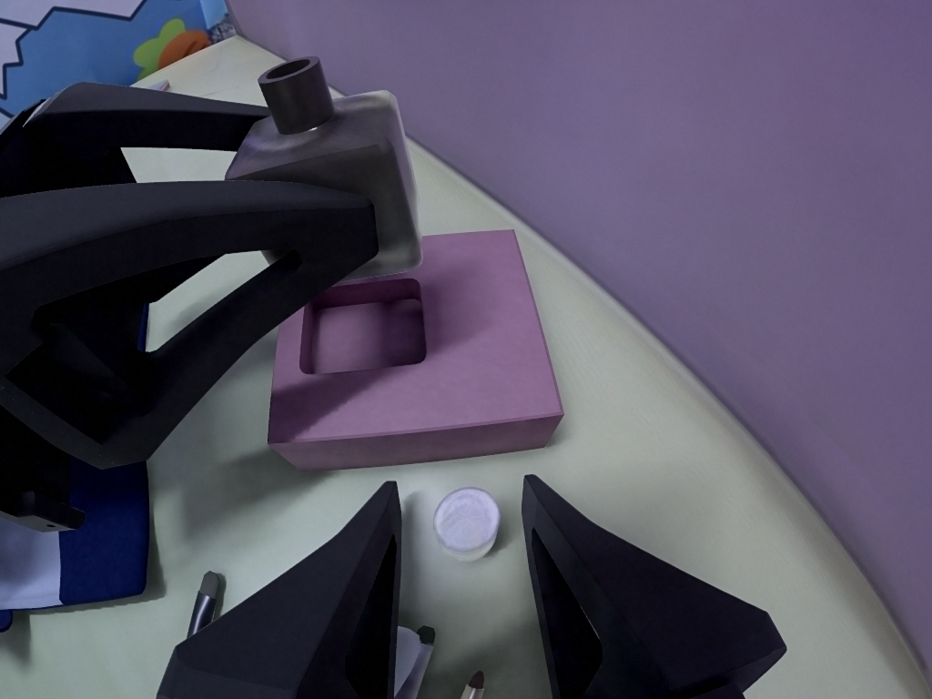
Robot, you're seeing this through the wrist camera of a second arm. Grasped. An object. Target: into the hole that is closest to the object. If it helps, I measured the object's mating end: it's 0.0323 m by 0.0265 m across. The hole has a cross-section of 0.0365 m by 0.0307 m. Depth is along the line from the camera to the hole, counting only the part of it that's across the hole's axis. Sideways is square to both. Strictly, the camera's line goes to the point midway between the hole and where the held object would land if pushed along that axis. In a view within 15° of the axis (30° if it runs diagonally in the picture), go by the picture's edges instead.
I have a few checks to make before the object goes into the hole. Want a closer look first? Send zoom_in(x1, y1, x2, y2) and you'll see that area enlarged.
zoom_in(130, 0, 610, 480)
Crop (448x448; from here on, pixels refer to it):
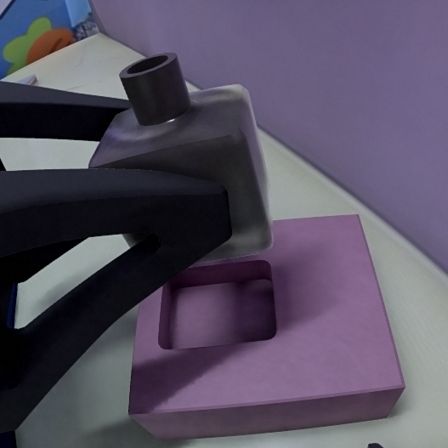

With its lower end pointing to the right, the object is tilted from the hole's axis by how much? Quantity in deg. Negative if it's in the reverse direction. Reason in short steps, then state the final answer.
Lower end at [209, 225]
30 mm back along its center line: [173, 122]
If it were straight, that would be at [184, 119]
The difference has a component of 11.7 px to the left
At about 5.08 px/mm, that's 11.7 / 5.08 = 2.3 mm
Its rear end leans asin(2.3 / 30) = 4° that way, so its lower end points to the right
Answer: 4

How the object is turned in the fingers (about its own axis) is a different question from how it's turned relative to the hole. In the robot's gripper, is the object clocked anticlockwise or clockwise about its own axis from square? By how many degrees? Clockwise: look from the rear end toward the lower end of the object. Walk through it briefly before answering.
Across its lower end, its midline runs from [150, 236] to [272, 215]
Square in the fingers, that would run from [149, 245] to [270, 207]
So it's rolled about 12° clockwise
Answer: 12 degrees clockwise

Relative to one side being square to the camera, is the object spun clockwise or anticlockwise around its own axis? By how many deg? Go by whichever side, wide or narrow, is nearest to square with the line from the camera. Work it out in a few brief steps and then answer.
Across its lower end, its midline runs from [150, 236] to [272, 215]
Square to the camera, that would run from [150, 249] to [268, 203]
So it's rolled about 17° clockwise
Answer: 17 degrees clockwise

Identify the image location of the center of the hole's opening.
[215, 302]

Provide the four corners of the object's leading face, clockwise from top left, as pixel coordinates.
[157, 202], [270, 182], [274, 255], [142, 276]

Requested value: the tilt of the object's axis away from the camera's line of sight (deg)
48

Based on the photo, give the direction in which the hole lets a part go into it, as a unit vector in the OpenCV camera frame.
[-0.02, 0.52, 0.86]

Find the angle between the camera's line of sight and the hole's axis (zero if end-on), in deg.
37

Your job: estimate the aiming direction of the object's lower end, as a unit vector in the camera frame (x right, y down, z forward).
[0.06, 0.50, 0.86]

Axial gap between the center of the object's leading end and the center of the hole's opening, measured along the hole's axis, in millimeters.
31.9 mm

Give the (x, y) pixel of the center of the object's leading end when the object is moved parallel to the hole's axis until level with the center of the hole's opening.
[228, 299]

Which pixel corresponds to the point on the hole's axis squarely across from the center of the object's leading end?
[192, 229]

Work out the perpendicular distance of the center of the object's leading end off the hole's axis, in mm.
4.1

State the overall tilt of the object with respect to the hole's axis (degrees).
4
